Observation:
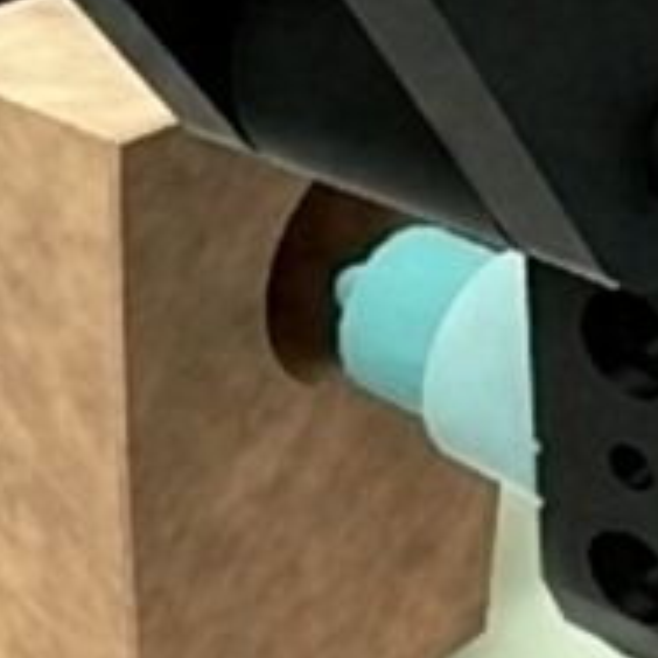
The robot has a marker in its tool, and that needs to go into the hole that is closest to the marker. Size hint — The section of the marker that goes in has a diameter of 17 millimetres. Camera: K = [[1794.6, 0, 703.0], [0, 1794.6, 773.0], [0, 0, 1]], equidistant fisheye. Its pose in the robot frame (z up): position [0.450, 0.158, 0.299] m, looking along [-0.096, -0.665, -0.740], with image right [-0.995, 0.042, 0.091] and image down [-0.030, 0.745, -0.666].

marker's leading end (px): (343, 282)
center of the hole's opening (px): (361, 260)
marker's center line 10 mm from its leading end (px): (436, 324)
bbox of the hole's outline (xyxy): [264, 131, 449, 385]
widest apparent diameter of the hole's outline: 272 px
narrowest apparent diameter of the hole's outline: 158 px
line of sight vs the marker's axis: 51°
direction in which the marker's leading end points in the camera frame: [-0.81, -0.46, 0.36]
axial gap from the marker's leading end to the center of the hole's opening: 1 mm
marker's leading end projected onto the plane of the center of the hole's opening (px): (330, 276)
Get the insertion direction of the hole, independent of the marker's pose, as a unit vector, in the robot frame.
[0.81, -0.59, 0.00]
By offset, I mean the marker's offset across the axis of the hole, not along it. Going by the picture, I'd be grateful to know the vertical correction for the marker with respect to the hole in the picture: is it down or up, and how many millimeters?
Up, 2 mm
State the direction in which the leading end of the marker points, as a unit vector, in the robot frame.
[0.78, -0.62, -0.04]
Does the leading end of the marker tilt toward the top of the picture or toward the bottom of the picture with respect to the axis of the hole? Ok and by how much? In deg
0°
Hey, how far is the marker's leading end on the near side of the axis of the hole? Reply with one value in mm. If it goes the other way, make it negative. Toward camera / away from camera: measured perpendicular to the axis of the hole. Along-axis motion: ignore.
3
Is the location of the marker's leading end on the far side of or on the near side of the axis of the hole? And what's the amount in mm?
3 mm to the near side
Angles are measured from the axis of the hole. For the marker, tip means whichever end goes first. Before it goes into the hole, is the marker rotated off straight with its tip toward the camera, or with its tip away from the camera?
It's rotated with its tip away from the camera.
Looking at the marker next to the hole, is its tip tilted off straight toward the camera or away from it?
Its tip is tilted off away from the camera.
